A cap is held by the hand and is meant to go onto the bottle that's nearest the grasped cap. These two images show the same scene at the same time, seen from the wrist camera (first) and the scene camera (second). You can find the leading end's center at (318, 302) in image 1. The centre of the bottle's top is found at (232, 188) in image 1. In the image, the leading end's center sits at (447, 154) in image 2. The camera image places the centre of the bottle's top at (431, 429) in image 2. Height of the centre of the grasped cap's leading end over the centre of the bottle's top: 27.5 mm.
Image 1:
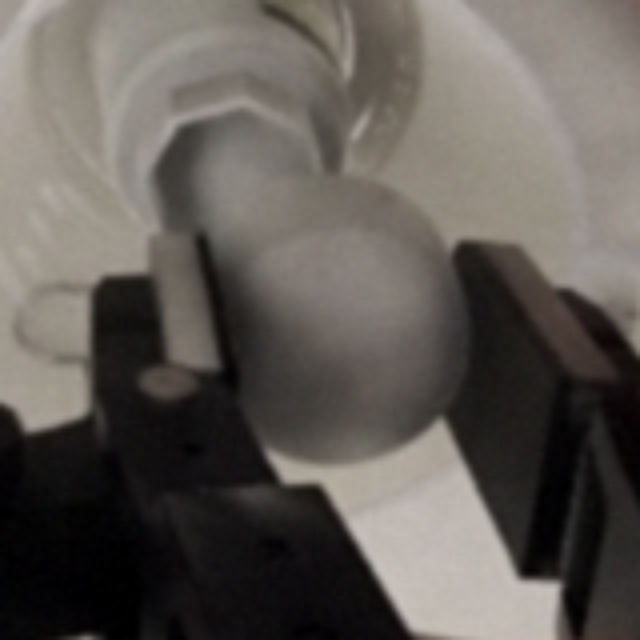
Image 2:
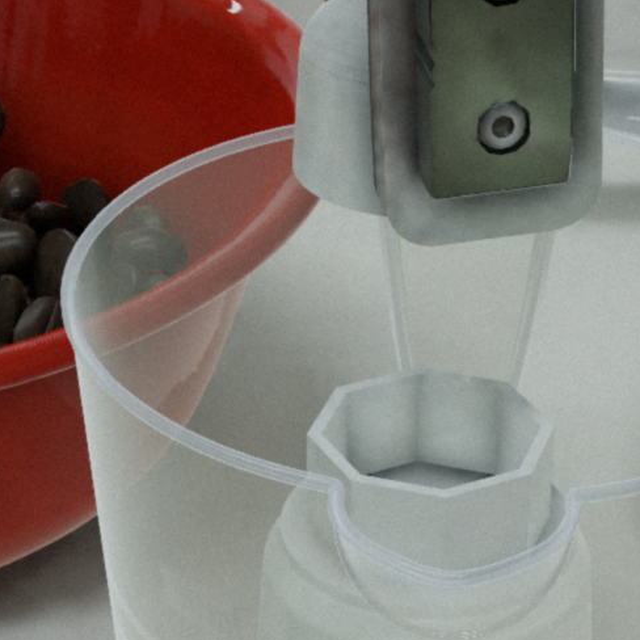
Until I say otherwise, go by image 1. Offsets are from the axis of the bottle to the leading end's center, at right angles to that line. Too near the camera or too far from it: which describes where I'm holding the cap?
Too far from it.
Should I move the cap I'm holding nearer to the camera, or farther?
I should move it nearer.
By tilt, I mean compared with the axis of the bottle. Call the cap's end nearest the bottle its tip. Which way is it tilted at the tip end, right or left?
left
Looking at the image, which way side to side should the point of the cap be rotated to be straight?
Right
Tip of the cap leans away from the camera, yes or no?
Yes
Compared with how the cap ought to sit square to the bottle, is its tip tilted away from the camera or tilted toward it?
Away from the camera
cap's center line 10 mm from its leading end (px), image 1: (333, 339)
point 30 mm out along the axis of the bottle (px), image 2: (440, 173)
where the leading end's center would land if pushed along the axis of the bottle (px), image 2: (439, 384)
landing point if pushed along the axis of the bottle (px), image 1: (299, 208)
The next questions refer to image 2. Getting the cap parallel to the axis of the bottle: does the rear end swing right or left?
right
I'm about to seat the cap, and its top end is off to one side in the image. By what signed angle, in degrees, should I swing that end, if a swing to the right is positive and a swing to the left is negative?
4°
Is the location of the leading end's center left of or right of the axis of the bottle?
right
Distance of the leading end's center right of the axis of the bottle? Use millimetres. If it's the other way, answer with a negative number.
0.7
